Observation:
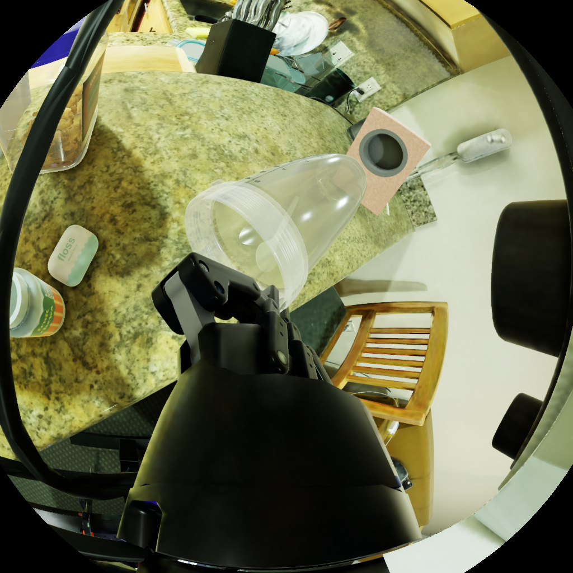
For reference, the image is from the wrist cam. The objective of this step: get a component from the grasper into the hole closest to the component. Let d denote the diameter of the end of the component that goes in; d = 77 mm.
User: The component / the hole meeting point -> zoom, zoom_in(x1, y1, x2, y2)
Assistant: zoom_in(170, 60, 420, 310)
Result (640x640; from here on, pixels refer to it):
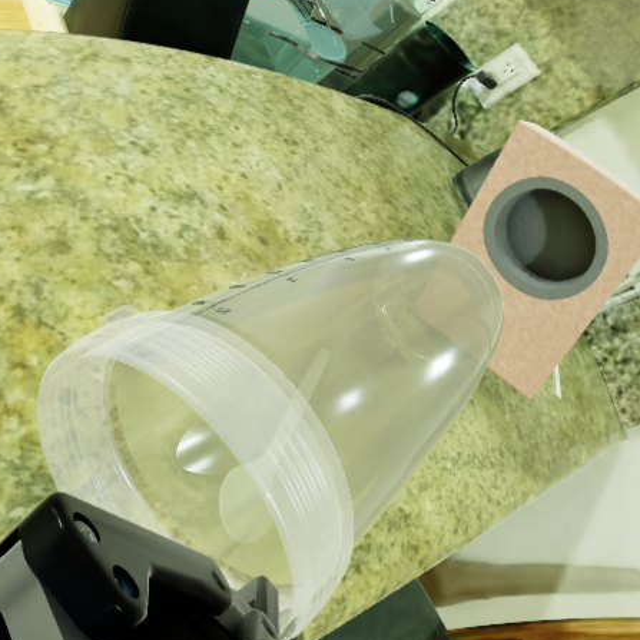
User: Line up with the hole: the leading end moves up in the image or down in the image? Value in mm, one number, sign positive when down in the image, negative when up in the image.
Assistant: -8.2
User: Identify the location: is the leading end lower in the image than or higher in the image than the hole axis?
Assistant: lower
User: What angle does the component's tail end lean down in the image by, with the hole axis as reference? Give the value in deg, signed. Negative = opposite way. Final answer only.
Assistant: 2
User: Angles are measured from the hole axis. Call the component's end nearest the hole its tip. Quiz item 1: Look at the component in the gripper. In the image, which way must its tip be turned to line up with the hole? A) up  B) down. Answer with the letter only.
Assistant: B
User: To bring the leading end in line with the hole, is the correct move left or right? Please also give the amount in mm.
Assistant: 6.0 mm right
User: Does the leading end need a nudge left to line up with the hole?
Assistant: no
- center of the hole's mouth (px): (544, 239)
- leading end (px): (441, 303)
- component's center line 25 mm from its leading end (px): (420, 318)
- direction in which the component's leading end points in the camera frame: [0.58, -0.61, 0.54]
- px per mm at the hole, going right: 1.3
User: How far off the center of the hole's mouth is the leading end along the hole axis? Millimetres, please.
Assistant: Can't tell exactly from this far: roughly 156 to 205 mm. A closer look would help.
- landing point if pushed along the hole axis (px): (535, 247)
